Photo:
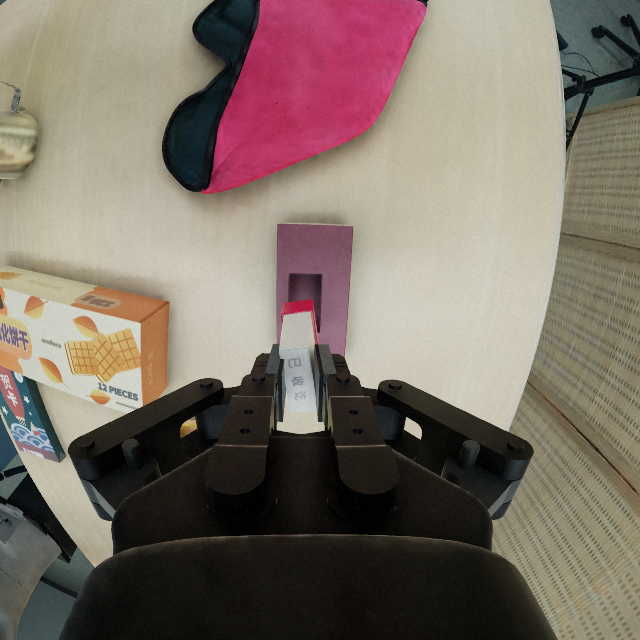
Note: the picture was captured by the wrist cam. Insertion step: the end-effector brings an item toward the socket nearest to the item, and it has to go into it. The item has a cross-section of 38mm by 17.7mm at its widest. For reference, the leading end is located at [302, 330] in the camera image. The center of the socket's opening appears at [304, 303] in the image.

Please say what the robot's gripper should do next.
Turn the item 9° clockwise, as seen from its rear end. Move the item 0.72 cm nearer to the camera. Then push it straight in.
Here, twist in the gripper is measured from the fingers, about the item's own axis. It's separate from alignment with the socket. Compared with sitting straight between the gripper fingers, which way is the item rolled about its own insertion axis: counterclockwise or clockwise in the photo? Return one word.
counterclockwise
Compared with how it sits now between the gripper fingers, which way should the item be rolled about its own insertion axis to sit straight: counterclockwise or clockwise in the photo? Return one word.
clockwise
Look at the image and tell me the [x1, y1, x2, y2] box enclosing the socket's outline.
[287, 273, 322, 333]
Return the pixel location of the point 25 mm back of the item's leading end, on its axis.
[301, 346]
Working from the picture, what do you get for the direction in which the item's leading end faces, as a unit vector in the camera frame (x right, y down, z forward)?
[-0.03, -0.32, 0.95]
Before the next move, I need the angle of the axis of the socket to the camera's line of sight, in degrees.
16°
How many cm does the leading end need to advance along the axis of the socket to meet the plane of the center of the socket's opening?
Unclear at this size: about 2.10 to 4.50 cm. A closer look would settle it.
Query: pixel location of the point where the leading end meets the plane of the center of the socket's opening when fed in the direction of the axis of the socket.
[303, 313]
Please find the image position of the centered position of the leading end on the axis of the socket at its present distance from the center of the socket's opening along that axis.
[303, 319]
